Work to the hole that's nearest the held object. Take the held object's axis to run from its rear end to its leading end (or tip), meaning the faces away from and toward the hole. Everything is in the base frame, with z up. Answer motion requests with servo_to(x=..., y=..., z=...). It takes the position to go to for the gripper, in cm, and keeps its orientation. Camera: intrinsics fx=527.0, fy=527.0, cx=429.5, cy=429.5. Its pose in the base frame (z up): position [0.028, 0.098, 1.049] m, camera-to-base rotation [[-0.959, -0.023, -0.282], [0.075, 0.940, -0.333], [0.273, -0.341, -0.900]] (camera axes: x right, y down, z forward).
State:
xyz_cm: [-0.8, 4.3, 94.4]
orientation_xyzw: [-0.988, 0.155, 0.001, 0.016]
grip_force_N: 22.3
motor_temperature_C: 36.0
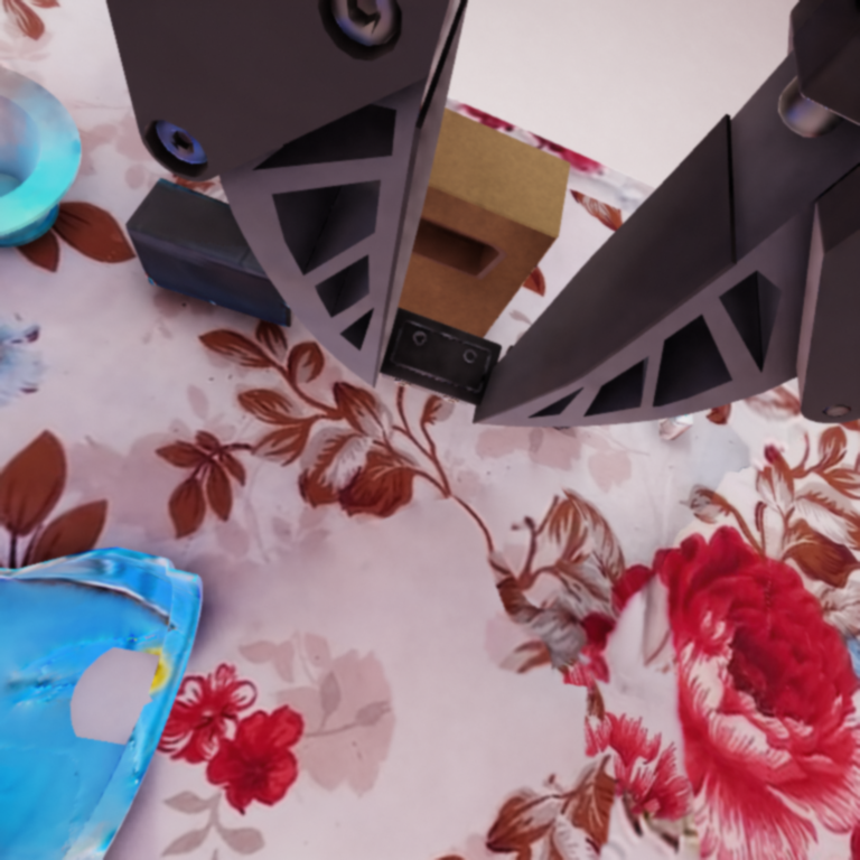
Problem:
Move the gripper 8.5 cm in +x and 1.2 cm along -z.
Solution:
servo_to(x=7.7, y=4.3, z=93.2)
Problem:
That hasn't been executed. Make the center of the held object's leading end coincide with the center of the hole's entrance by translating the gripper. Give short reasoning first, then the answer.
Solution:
Now at [-0.8, 4.3, 94.4]
Move by [0.0, -2.1, 0.4]
x: -0.8 + 0.0 = -0.8
y: 4.3 - 2.1 = 2.2
z: 94.4 + 0.4 = 94.8
So: servo_to(x=-0.8, y=2.2, z=94.8)
